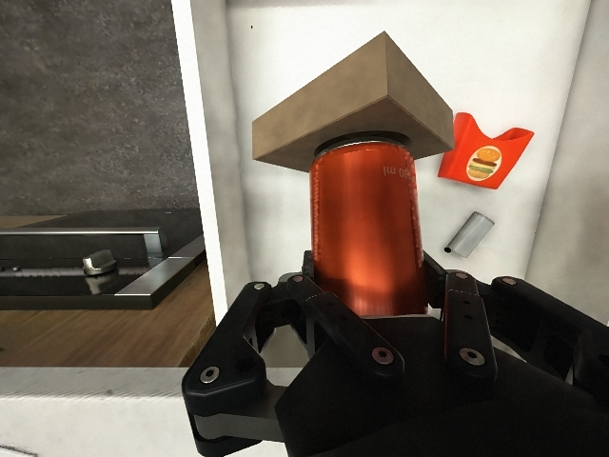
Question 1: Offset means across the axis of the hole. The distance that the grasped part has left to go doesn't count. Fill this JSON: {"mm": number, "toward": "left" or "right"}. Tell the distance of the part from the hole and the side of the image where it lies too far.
{"mm": 1.8, "toward": "left"}
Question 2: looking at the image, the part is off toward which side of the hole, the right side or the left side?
the left side
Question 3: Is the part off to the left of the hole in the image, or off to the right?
It's off to the left.
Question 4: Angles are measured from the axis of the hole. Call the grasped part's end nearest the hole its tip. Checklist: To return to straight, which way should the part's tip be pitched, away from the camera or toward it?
The tip should be pitched 5° toward the camera.
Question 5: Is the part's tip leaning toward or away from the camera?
It's leaning away from the camera.
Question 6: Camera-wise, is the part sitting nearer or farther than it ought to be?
nearer
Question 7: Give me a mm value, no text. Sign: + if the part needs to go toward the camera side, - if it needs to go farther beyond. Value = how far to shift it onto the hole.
-12.1
